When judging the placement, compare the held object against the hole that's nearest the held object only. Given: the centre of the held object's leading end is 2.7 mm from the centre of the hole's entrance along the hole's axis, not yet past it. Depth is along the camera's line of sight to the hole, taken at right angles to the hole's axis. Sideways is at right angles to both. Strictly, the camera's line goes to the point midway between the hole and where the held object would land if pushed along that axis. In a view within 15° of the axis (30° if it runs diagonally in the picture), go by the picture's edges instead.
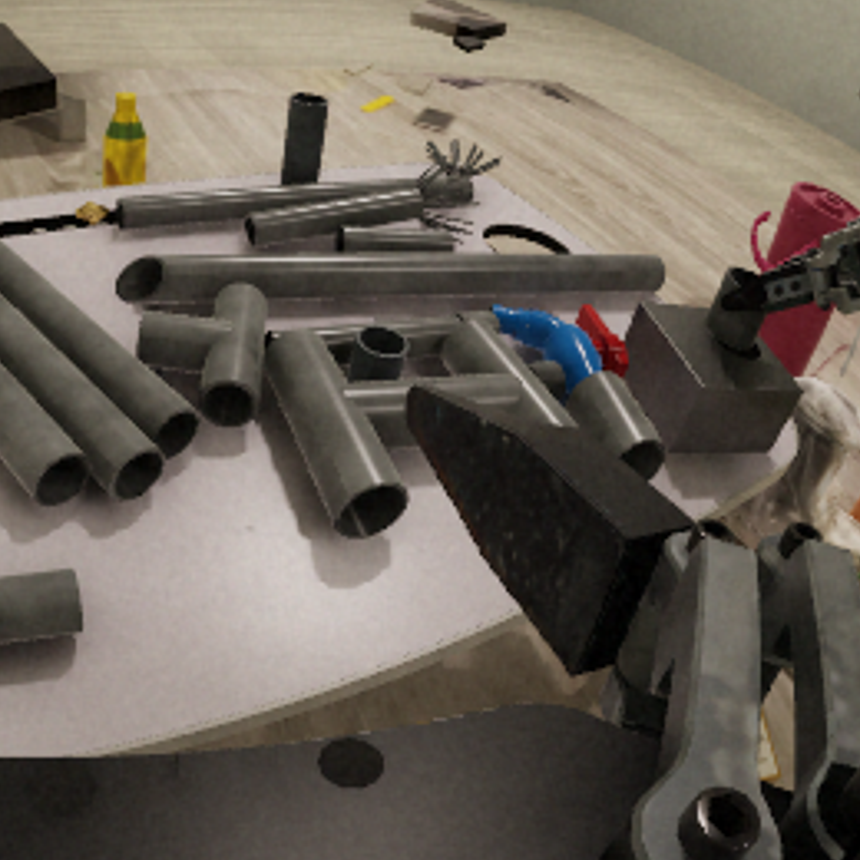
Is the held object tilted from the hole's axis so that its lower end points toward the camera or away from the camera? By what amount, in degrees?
1 degree away

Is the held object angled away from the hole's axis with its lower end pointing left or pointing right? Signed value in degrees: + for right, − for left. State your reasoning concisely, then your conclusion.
Lower end at (729, 332)
10 mm back along its center line: (736, 317)
If it were straight, that would be at (735, 317)
The difference has a component of 0.2 px right
At about 1.66 px/mm, that's 0.2 / 1.66 = 0.1 mm
Its top leans asin(0.1 / 10) = 1° that way, so its lower end points left
=> -1

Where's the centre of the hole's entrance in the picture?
(737, 341)

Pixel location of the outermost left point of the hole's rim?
(713, 328)

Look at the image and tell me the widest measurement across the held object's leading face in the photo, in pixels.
54

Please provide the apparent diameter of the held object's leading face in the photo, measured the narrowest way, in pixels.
23

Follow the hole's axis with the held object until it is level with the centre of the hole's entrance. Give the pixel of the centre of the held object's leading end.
(727, 336)
